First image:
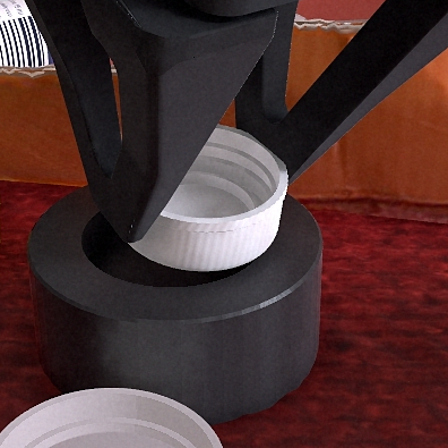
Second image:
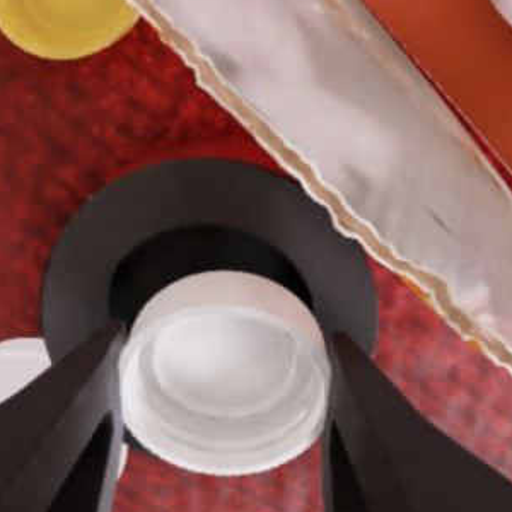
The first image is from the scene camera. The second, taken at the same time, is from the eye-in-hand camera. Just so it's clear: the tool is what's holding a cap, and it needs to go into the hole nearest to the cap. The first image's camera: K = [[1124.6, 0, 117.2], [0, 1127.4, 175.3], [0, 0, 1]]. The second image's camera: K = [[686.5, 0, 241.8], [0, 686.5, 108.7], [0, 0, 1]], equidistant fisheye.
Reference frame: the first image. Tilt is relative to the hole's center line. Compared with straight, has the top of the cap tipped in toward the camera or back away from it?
It has tipped 7 degrees in toward the camera.
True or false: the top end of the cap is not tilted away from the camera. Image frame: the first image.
True
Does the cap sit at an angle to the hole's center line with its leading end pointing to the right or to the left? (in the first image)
Left
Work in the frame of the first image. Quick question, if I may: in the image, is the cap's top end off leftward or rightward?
It is off 5° rightward.
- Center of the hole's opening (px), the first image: [173, 235]
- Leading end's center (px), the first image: [196, 223]
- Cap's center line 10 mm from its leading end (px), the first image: [199, 184]
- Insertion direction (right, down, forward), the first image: [0.05, 0.88, 0.47]
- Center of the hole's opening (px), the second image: [206, 327]
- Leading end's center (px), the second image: [227, 350]
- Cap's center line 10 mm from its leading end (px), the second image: [224, 384]
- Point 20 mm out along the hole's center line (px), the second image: [197, 380]
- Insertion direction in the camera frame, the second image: [0.02, -0.09, 1.00]
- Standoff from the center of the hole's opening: 3 mm
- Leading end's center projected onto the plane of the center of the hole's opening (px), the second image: [227, 343]
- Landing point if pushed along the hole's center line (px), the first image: [196, 235]
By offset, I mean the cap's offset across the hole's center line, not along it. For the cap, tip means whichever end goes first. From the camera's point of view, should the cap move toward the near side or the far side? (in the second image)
Toward the near side.
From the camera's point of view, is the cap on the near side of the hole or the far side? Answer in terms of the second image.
The far side.
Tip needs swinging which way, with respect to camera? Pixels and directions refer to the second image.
Away from the camera.
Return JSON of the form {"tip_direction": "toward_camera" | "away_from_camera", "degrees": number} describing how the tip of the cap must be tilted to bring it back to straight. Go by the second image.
{"tip_direction": "away_from_camera", "degrees": 9}
